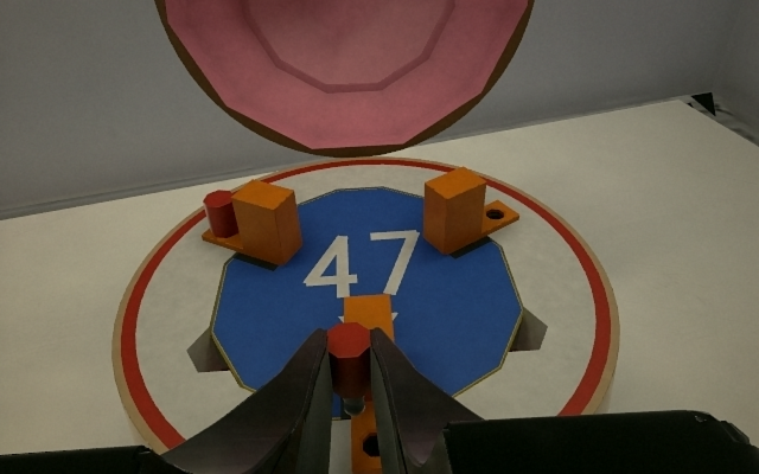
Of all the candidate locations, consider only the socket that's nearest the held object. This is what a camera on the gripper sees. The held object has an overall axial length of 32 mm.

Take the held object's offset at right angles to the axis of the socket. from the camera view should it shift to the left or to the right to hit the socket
to the right

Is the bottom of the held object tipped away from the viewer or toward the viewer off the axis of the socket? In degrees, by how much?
1° toward

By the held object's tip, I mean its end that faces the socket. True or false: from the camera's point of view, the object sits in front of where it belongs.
False

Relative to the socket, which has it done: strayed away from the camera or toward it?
away

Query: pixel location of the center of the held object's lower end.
[355, 414]

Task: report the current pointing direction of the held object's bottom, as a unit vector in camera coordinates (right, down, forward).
[0.04, 0.79, 0.61]

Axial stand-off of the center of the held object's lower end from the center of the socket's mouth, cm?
0.6 cm

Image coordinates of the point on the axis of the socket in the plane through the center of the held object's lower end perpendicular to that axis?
[374, 431]

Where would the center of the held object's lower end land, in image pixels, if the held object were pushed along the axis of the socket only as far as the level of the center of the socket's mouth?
[356, 425]
